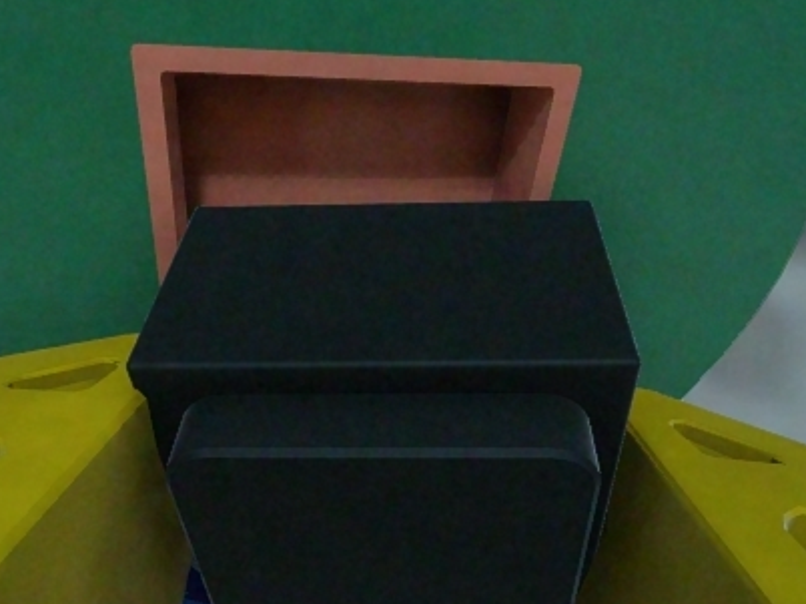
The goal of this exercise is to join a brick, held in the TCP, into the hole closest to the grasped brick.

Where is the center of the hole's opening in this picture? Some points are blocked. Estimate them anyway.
(354, 250)

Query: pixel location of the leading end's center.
(397, 352)

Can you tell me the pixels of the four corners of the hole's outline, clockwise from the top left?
(159, 70), (555, 87), (489, 374), (191, 382)

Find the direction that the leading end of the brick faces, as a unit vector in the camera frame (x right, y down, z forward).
[0.04, -0.67, 0.75]

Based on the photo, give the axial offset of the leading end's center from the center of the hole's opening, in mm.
10.8

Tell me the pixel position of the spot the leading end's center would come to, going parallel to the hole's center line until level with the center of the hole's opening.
(382, 285)

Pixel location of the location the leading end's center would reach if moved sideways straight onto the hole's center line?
(367, 315)

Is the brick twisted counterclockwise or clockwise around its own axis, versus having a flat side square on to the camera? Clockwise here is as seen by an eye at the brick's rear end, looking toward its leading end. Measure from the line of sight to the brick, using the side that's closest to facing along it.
counterclockwise

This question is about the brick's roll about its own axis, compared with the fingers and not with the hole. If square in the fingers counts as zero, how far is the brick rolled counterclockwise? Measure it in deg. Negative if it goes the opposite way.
+6.8

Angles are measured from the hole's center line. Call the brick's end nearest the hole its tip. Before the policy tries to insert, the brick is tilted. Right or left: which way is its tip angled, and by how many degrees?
Right, 10.5 degrees

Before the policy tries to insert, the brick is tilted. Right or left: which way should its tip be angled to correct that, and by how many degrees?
Left, 10.5 degrees

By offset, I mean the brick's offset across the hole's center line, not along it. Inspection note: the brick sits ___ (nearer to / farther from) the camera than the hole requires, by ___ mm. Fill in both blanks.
Farther from, 4.9 mm

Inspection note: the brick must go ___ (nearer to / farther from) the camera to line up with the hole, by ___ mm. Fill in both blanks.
Nearer to, 4.9 mm

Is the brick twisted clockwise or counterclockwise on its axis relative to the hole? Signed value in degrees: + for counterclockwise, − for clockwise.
+7.9

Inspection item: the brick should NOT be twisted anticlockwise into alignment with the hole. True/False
True
